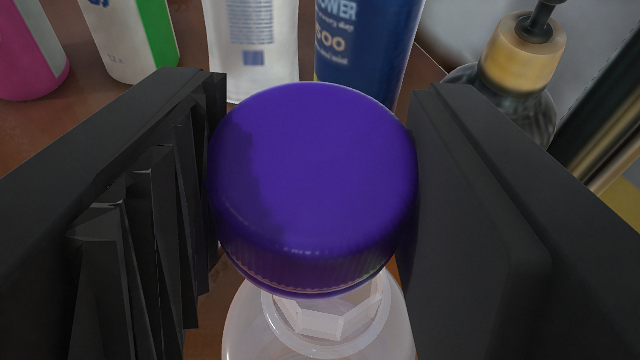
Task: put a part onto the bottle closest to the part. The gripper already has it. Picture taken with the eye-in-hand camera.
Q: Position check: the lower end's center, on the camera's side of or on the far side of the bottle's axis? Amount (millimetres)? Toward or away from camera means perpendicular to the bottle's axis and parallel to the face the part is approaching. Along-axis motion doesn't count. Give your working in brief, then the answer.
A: Lower end at (309, 214), bottle at (329, 265)
Gap along the axis ≈ 25.9 mm
Pushed straight on, it lands at (306, 276)
Its miss has a component of 13.2 px towards the camera
Scale that way ≈ 4.47 px/mm
Offset = 13.2 / 4.47 = 3.0 mm
Answer: 3.0 mm to the camera's side
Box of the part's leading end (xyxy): [217, 142, 399, 302]
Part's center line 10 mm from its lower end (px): (311, 180)
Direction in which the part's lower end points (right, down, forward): [-0.06, 0.55, 0.83]
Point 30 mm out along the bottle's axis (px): (340, 188)
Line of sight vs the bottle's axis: 24°
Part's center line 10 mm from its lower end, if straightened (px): (310, 180)
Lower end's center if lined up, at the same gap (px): (338, 201)
